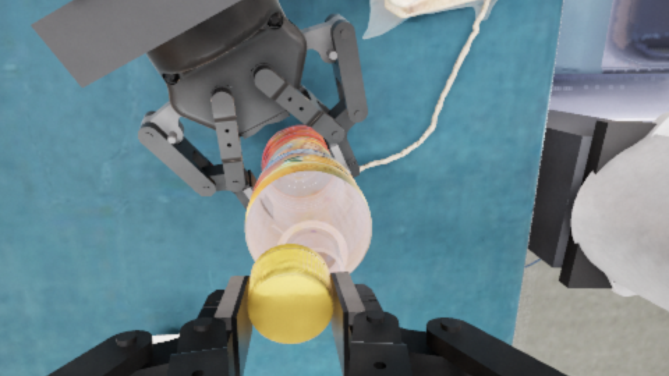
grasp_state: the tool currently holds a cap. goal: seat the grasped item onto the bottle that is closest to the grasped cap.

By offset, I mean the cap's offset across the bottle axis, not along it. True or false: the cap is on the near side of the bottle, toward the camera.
True

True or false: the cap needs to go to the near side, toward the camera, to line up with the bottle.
False

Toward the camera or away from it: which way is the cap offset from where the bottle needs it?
Toward

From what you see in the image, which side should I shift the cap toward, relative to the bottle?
The right
